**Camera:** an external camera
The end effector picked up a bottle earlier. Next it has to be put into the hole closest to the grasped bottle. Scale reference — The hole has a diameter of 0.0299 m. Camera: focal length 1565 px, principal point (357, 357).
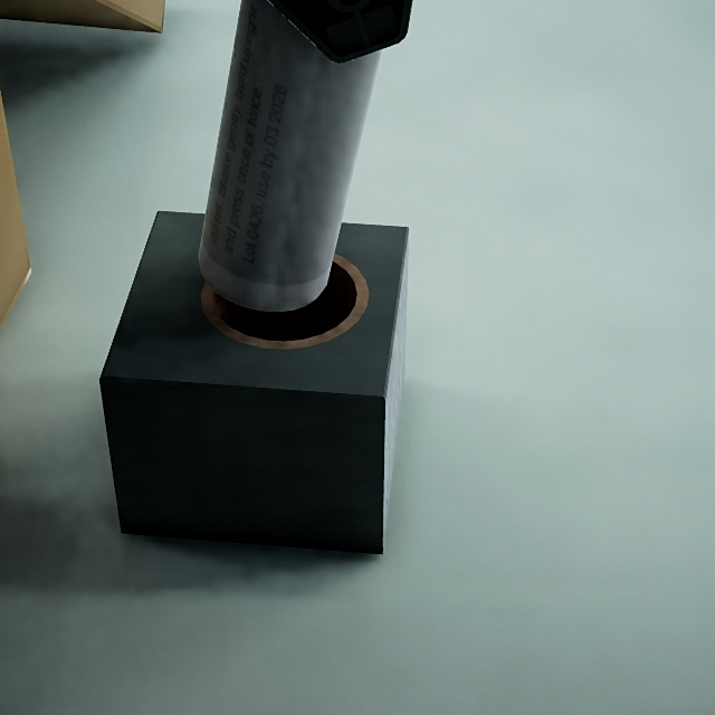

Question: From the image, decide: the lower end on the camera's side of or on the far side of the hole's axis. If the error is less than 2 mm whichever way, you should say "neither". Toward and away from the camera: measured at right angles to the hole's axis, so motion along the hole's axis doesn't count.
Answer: far side
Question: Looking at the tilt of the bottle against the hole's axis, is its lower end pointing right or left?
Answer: left
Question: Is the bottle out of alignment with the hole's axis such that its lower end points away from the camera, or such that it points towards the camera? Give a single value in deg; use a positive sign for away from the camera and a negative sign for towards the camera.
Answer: -1
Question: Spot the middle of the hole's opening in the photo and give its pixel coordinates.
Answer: (285, 294)
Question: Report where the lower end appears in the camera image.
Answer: (261, 275)
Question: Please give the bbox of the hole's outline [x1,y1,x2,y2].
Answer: [212, 250, 357, 341]
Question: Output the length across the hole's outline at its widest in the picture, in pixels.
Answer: 145 px
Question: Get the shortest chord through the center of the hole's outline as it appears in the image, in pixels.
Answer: 90 px
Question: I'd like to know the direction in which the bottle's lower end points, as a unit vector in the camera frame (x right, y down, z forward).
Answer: [-0.20, 0.76, 0.62]
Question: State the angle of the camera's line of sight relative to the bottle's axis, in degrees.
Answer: 54 deg
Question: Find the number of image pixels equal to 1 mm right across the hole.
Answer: 4.8
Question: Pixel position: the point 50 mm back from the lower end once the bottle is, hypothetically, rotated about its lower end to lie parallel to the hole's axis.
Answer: (251, 65)
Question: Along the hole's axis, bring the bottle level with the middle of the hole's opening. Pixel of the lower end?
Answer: (262, 283)
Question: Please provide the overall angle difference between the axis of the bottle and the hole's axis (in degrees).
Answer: 11 deg
